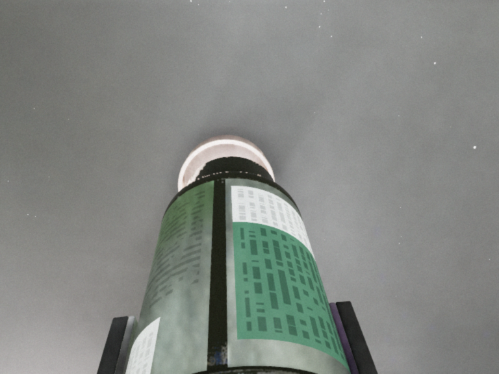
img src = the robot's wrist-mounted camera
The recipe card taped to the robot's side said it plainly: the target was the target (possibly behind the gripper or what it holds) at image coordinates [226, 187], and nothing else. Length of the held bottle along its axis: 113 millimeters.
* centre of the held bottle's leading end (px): (231, 196)
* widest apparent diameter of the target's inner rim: 89 px
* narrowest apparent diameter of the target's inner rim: 83 px
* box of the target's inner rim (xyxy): [182, 144, 270, 227]
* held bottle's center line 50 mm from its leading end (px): (234, 267)
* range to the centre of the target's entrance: 18.3 cm
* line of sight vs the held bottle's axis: 35°
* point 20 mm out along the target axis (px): (226, 200)
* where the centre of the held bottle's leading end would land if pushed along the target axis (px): (231, 190)
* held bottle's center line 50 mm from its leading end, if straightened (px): (232, 239)
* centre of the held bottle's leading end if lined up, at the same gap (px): (226, 192)
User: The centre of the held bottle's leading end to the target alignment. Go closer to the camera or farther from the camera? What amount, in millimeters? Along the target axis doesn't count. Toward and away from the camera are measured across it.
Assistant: closer, 2.0 mm
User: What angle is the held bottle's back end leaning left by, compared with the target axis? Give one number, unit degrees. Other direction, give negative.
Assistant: -1
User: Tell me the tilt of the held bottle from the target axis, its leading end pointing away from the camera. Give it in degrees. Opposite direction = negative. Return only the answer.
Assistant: -15
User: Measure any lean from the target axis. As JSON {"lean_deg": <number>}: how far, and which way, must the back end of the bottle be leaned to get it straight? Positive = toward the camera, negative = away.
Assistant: {"lean_deg": 15}
